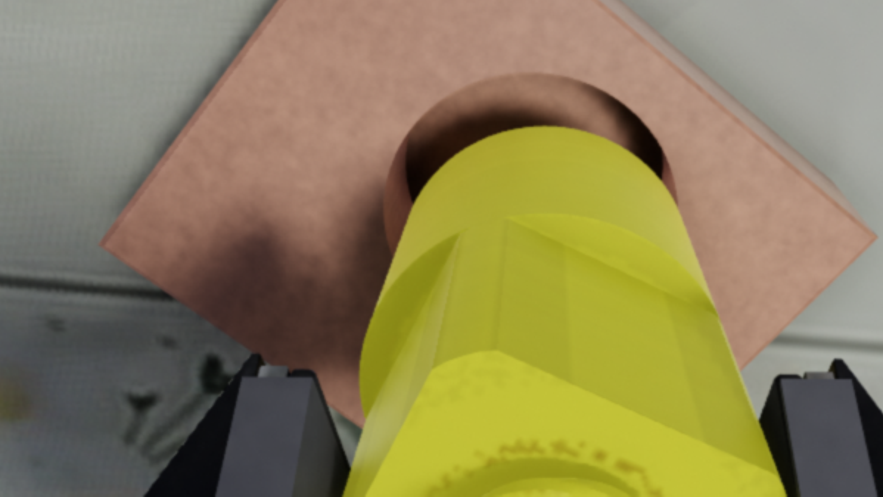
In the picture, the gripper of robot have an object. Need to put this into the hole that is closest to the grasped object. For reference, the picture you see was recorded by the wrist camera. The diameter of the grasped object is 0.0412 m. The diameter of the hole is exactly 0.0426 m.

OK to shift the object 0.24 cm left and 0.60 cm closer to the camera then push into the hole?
Yes. It's already straight, so go ahead.

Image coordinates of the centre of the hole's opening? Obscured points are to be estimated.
[530, 216]

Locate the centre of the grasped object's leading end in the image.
[544, 263]

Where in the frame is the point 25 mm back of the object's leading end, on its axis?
[545, 346]

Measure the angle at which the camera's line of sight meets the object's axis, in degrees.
23

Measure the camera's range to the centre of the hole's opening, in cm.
14.2 cm

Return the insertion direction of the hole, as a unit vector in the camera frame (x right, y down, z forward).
[0.02, -0.32, 0.95]

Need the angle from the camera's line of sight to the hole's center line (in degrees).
21

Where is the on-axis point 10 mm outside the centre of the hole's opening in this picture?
[528, 243]

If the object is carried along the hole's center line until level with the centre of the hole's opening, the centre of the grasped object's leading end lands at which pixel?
[544, 255]

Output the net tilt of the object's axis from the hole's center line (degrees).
1
